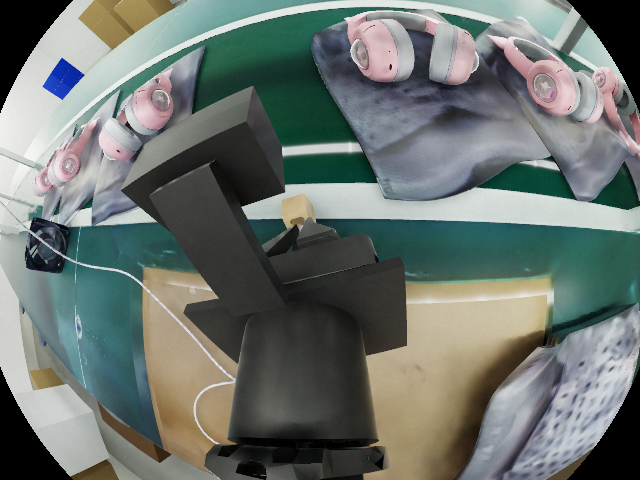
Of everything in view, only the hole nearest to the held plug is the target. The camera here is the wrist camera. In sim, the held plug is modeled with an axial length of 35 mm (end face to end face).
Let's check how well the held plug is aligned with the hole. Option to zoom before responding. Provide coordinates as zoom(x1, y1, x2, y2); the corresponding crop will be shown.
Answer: zoom(260, 170, 360, 270)
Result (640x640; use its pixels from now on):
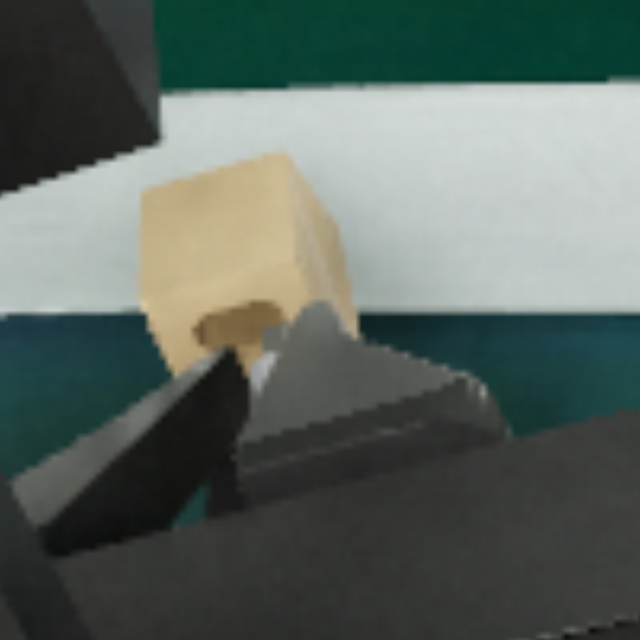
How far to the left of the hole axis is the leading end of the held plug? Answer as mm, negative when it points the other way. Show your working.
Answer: Leading end at [290, 328], hole at [240, 326]
Gap along the axis ≈ 4.5 mm
Pushed straight in, it lands at [288, 307]
Its miss has a component of 50.0 px right
Scale that way ≈ 7.3 px/mm
Offset = 50.0 / 7.3 = 6.8 mm
Final answer: -6.8
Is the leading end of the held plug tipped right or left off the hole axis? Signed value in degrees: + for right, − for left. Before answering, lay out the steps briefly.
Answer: Leading end at [290, 328]
10 mm back along its center line: [295, 382]
If it were straight, that would be at [295, 377]
The difference has a component of 0.1 px right
At about 7.72 px/mm, that's 0.1 / 7.72 = 0.0 mm
Its tail end leans asin(0.0 / 10) = 0° that way
Final answer: 0
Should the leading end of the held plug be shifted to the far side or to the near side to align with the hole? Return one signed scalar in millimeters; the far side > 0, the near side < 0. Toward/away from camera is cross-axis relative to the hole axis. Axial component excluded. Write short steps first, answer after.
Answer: Leading end at [290, 328], hole at [240, 326]
Gap along the axis ≈ 4.5 mm
Pushed straight in, it lands at [288, 307]
Its miss has a component of 15.8 px to the near side
Scale that way ≈ 5.64 px/mm
Offset = 15.8 / 5.64 = 2.8 mm
Final answer: 2.8
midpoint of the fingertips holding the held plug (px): [286, 368]
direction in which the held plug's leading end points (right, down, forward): [-0.11, -0.76, 0.64]
